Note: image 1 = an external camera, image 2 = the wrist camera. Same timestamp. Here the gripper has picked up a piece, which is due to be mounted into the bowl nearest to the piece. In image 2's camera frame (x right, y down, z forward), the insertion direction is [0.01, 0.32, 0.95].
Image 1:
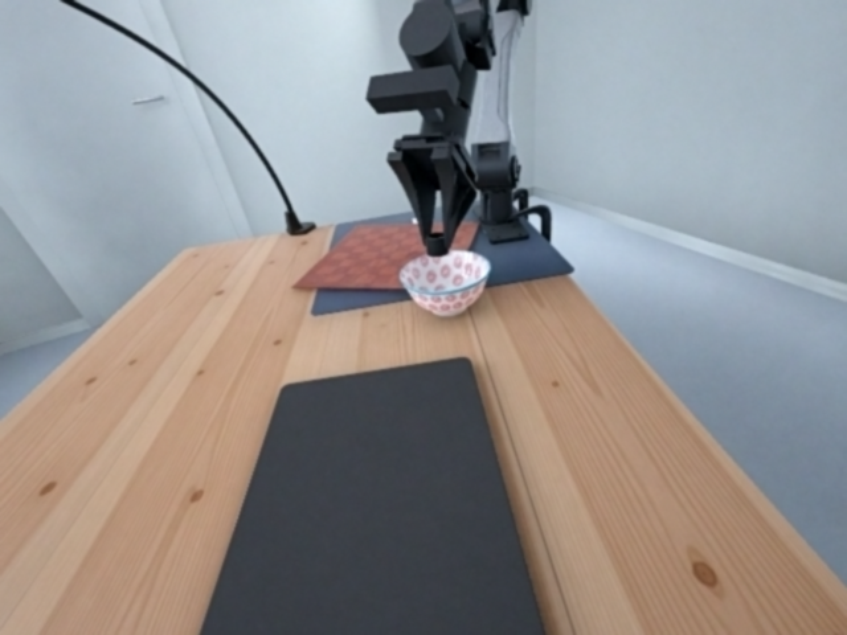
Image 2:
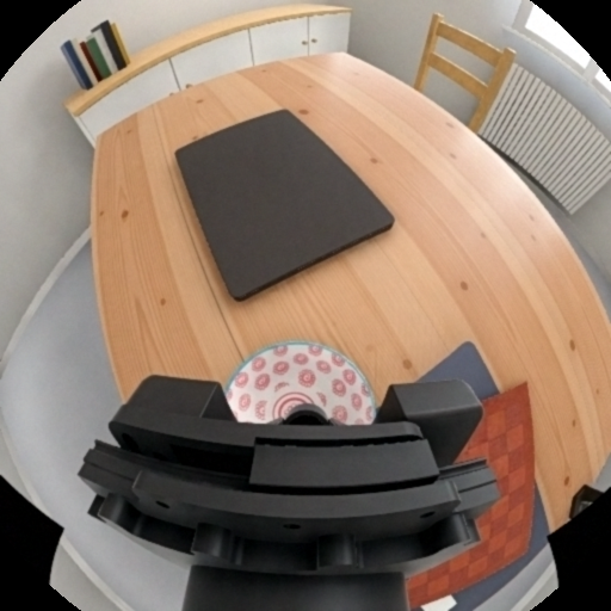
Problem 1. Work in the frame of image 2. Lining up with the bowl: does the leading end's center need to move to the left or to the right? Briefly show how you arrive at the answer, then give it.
Leading end at [306, 423], bowl at [296, 419]
Gap along the axis ≈ 21.9 mm
Pushed straight in, it lands at [306, 419]
Its miss has a component of 9.9 px to the right
Scale that way ≈ 1.34 px/mm
Offset = 9.9 / 1.34 = 7.4 mm
Final answer: left
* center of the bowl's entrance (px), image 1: [444, 269]
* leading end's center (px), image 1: [437, 253]
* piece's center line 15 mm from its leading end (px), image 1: [437, 242]
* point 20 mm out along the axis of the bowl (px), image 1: [443, 255]
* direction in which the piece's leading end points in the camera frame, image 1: [0.08, 0.88, 0.46]
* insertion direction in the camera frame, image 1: [0.14, 0.82, 0.55]
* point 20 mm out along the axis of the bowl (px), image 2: [295, 422]
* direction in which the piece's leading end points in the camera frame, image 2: [0.02, 0.20, 0.98]
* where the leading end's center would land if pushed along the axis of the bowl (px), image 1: [439, 268]
